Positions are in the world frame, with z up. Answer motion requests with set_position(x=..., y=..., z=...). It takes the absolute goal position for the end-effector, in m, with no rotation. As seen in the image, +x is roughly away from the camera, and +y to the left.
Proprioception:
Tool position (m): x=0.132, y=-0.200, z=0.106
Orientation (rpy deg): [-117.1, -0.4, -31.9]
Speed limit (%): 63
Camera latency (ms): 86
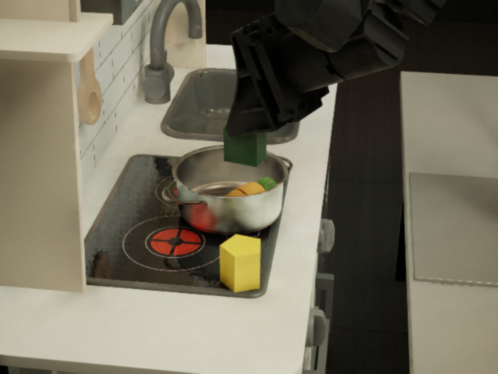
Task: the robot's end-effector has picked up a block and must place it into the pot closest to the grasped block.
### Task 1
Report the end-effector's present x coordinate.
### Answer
0.132

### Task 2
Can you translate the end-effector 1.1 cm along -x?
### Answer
set_position(x=0.121, y=-0.200, z=0.106)
